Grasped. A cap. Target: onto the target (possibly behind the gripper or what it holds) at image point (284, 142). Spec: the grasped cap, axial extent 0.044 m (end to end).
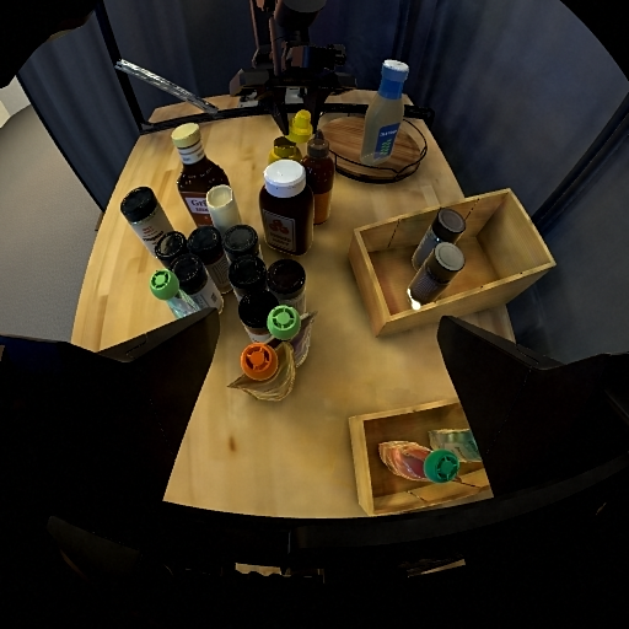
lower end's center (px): (297, 135)
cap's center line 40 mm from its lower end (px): (304, 114)
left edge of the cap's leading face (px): (283, 132)
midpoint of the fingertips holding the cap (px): (300, 134)
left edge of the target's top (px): (273, 142)
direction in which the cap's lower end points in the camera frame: [-0.30, 0.31, 0.90]
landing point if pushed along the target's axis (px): (297, 138)
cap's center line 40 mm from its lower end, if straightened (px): (296, 113)
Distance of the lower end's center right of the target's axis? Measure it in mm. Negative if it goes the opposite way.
19
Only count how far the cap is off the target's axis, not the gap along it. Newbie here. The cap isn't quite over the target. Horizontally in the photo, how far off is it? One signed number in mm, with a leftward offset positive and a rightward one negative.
-19 mm
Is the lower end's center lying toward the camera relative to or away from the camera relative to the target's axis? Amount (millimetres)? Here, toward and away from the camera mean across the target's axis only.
Unclear from this view: somewhere between 1 mm away and 15 mm away. I'd look again from closer, or from another side.
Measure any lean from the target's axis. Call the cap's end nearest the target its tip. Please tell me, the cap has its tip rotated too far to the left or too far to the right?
Too far to the left.
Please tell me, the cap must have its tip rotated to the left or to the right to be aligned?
To the right.
